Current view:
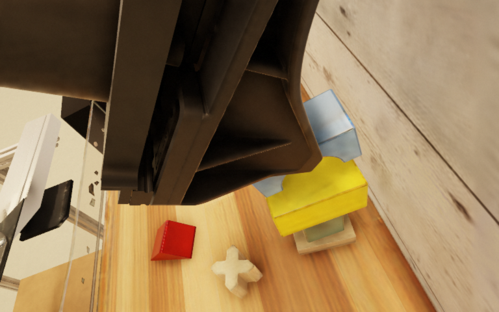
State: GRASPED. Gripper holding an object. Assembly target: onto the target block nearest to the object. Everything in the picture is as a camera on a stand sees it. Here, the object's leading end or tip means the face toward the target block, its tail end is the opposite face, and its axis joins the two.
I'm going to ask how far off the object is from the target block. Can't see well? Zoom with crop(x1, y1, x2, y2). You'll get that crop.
crop(170, 70, 400, 300)
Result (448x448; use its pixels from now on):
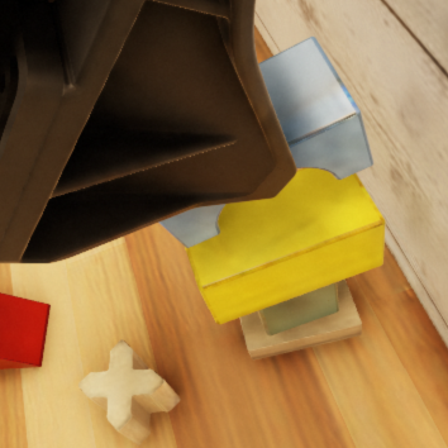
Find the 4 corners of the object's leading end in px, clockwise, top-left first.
(163, 174), (332, 92), (375, 165), (186, 250)
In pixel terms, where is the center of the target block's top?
(274, 218)
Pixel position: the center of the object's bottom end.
(260, 170)
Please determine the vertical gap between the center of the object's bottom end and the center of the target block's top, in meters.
0.0127
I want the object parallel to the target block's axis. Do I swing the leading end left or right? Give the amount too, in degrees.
9 degrees left
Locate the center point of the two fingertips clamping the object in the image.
(263, 134)
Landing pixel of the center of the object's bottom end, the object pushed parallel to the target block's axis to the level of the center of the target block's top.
(265, 192)
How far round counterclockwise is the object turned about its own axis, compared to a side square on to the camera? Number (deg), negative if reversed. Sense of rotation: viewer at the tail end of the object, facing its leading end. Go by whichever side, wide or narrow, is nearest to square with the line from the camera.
-6
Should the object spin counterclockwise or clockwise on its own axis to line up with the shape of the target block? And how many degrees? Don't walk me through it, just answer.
2 degrees counterclockwise
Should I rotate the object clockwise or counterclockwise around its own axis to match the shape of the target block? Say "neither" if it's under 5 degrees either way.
neither
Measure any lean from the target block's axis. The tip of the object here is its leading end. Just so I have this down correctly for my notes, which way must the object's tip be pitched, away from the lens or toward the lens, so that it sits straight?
Toward
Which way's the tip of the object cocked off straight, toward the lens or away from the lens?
Away
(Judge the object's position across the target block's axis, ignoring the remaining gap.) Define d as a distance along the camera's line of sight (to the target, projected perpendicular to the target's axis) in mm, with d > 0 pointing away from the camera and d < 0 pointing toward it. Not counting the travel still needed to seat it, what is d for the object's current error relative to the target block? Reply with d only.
10.1
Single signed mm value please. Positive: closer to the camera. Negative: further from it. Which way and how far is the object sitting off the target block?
-10.1
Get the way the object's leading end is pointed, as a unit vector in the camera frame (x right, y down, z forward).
[0.42, 0.46, 0.78]
